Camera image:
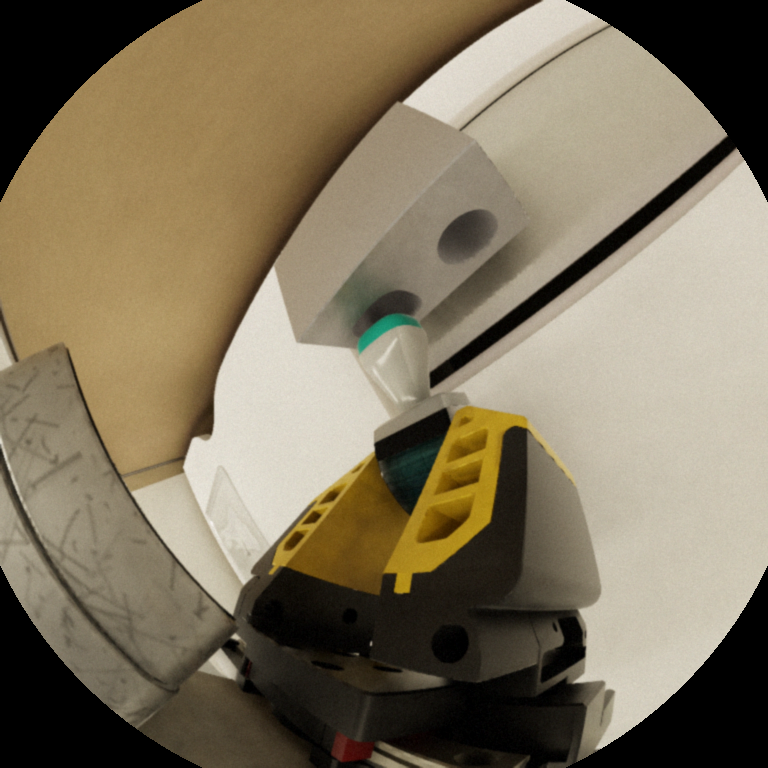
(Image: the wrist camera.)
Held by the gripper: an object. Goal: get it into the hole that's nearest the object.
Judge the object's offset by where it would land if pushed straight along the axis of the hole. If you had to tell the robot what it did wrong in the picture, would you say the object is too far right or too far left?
I'd say it's too far left.
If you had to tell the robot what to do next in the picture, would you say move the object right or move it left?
I'd say move it right.
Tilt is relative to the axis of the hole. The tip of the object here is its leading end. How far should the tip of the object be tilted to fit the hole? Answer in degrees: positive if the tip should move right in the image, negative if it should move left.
-5°
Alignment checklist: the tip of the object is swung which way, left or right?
right
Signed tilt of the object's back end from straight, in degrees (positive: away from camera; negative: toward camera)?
+2°
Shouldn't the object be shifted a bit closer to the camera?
Yes
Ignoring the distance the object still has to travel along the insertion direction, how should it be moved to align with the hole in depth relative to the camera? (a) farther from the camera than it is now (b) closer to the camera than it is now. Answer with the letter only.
b
